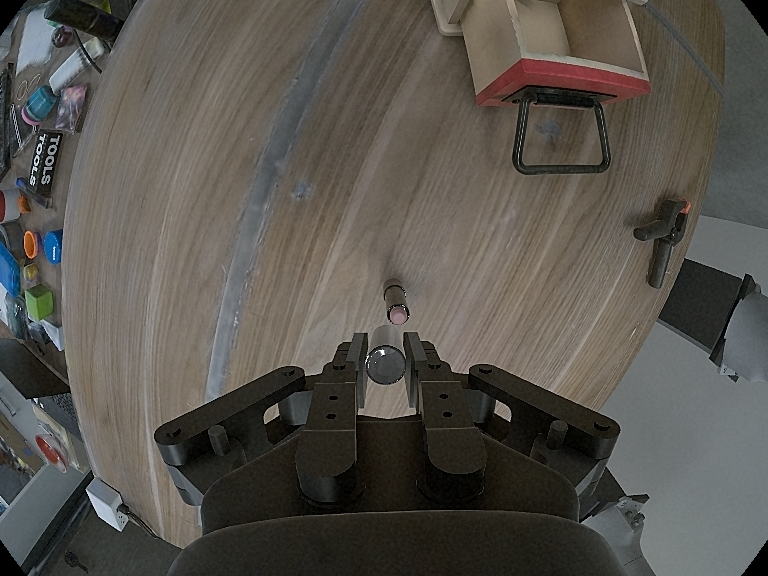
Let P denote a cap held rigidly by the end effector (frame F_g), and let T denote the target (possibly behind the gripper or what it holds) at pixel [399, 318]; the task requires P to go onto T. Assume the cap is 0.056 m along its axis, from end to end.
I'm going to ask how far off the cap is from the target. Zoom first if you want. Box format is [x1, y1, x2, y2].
[320, 280, 430, 390]
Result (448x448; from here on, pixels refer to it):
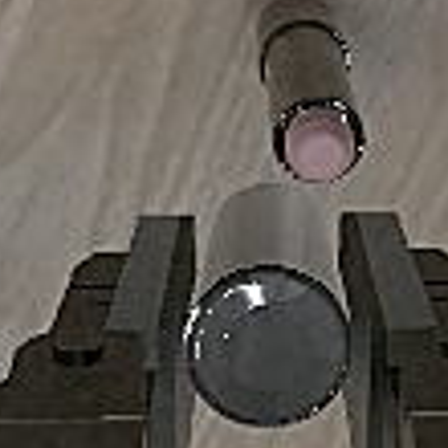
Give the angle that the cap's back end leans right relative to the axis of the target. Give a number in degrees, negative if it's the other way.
0
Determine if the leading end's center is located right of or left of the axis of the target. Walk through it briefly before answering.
Leading end at [269, 244], target at [321, 156]
Gap along the axis ≈ 25.2 mm
Pushed straight on, it lands at [264, 176]
Its miss has a component of 59.4 px left
Scale that way ≈ 6.04 px/mm
Offset = 59.4 / 6.04 = 9.8 mm
So: Left
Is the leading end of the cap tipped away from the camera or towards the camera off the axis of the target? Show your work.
If it were straight, the cap would be seen about 27° from end-on
It's seen about 12° from end-on
Its back end leans 27 - 12 = 15° towards the camera, so its leading end points away from the camera
So: Away
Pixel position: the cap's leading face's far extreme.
[277, 304]
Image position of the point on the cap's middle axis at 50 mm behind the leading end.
[268, 334]
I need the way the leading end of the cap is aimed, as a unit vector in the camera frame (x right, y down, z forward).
[0.01, -0.04, 1.00]
